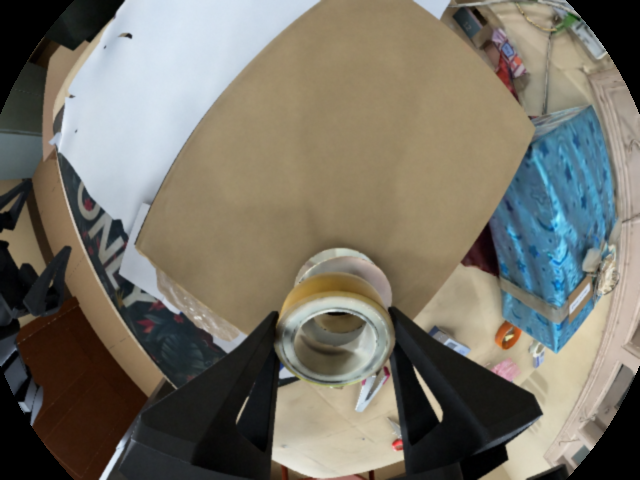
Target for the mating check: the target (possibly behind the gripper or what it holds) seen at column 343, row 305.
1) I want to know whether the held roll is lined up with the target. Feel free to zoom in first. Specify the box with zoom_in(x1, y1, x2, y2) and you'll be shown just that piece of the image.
zoom_in(230, 200, 450, 420)
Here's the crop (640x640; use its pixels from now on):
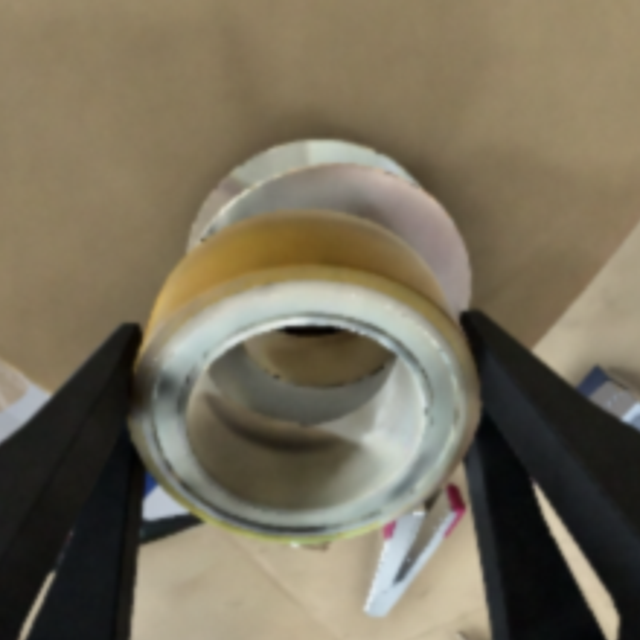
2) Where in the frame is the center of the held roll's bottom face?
(301, 348)
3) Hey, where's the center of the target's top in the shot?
(329, 307)
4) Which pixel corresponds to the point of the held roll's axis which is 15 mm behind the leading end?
(304, 397)
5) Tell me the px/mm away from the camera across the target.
4.8
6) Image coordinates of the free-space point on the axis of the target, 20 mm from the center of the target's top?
(347, 365)
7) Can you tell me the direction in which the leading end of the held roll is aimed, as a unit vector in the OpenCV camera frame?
[0.02, -0.20, 0.98]
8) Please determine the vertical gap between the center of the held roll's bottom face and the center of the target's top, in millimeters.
7.4
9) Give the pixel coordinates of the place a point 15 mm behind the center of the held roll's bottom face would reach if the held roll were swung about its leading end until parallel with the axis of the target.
(310, 397)
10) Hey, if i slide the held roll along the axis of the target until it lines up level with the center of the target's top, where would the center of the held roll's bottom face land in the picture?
(297, 328)
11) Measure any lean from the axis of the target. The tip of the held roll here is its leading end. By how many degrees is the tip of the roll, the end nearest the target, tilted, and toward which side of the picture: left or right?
3° to the right
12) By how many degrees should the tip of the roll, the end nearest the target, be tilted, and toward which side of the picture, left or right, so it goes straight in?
3° to the left
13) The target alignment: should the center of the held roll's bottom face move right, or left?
Right
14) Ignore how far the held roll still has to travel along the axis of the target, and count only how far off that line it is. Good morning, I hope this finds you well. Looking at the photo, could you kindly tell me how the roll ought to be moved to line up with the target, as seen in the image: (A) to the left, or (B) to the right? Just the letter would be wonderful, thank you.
B
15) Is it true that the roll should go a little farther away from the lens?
No
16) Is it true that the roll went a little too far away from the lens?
Yes
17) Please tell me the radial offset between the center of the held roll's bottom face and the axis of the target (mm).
7.1
